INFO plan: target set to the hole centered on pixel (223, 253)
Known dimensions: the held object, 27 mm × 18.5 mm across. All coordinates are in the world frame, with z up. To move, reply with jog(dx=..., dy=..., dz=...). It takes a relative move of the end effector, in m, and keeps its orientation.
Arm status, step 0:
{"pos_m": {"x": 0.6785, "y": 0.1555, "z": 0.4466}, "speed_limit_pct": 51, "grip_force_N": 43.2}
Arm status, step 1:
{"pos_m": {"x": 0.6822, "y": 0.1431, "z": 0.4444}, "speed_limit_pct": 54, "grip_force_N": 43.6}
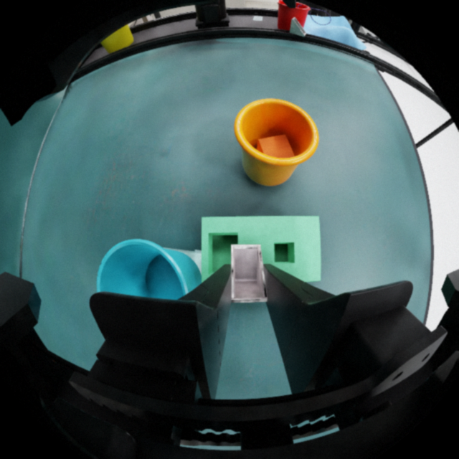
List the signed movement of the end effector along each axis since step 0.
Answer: {"x": 0.0037, "y": -0.0124, "z": -0.0022}
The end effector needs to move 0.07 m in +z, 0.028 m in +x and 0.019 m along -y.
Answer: jog(dx=0.0280, dy=-0.0190, dz=0.0700)
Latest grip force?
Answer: 43.6 N
